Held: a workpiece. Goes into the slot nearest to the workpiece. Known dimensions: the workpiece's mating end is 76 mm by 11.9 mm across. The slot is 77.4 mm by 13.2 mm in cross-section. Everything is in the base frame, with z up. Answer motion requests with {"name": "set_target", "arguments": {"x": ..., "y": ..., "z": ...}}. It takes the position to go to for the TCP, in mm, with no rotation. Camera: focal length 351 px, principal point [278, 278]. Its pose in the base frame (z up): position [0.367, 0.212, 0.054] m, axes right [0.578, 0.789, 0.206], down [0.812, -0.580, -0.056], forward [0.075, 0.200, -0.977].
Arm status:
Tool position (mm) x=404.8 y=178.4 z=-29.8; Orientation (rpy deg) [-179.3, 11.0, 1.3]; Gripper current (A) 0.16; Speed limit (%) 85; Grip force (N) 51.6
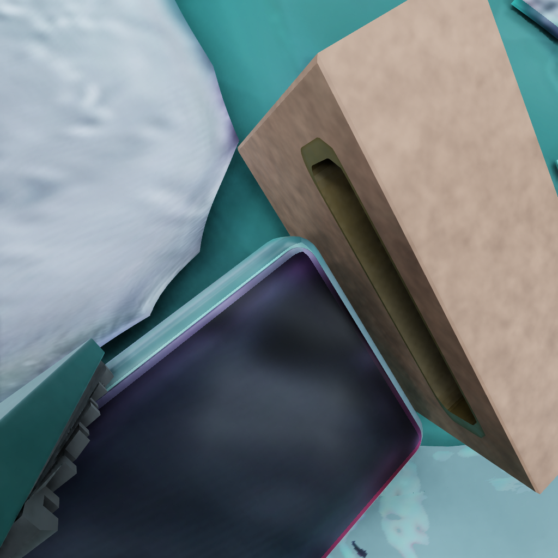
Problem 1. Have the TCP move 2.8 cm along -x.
{"name": "set_target", "arguments": {"x": 376.8, "y": 178.4, "z": -29.8}}
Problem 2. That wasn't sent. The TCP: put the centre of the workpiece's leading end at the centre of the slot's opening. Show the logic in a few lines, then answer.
Now at x=404.8 y=178.4 z=-29.8
Move by x=-6.6 y=6.9 z=14.9
x: 404.8 - 6.6 = 398.2
y: 178.4 + 6.9 = 185.3
z: -29.8 + 14.9 = -14.9
=> {"name": "set_target", "arguments": {"x": 398.2, "y": 185.3, "z": -14.9}}
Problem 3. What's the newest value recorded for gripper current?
0.16 A
